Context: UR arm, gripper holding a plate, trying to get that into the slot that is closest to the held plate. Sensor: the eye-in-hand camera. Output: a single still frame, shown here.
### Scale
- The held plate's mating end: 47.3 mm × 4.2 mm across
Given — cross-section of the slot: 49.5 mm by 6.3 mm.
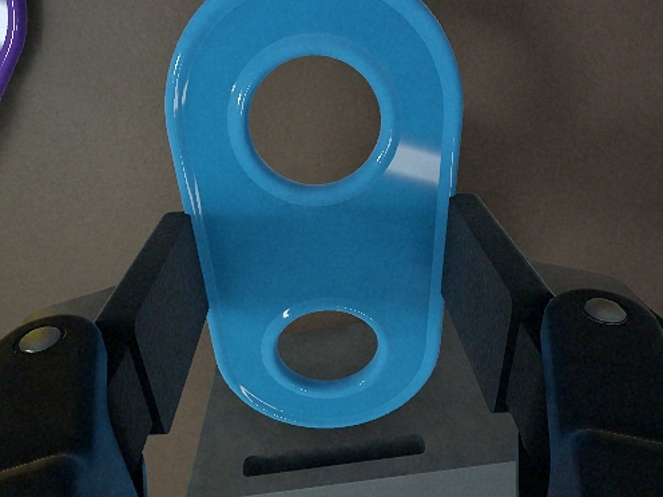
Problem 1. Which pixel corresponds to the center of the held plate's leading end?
(332, 423)

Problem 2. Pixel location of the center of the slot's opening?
(332, 455)

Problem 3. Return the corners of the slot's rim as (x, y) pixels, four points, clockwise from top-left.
(244, 456), (422, 432), (427, 453), (241, 477)

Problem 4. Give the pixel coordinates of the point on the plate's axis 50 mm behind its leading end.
(322, 259)

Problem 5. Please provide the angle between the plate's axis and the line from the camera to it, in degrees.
39°

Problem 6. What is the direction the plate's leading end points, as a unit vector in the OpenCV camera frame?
[0.05, 0.86, 0.50]

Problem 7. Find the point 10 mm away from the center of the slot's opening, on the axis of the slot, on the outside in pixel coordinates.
(326, 430)

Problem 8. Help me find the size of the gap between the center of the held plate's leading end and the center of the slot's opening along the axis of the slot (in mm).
11.2 mm

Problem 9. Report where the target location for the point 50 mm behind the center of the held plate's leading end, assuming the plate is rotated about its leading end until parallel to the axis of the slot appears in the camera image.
(295, 261)

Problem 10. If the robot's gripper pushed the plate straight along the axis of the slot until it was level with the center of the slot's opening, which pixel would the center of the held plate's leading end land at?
(338, 451)

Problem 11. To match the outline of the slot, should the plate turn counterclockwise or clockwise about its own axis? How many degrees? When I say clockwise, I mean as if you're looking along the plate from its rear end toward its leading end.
0°

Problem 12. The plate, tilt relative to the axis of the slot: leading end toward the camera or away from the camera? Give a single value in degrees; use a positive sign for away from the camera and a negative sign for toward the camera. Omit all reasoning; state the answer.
1

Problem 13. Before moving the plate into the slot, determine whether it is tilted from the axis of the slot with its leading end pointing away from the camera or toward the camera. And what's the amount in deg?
Away, 1°

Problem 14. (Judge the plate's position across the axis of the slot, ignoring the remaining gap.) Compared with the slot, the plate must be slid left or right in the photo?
Left

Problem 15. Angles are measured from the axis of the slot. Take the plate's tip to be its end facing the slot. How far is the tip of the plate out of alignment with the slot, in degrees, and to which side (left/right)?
6 degrees, left

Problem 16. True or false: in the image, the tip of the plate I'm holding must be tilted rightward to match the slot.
True
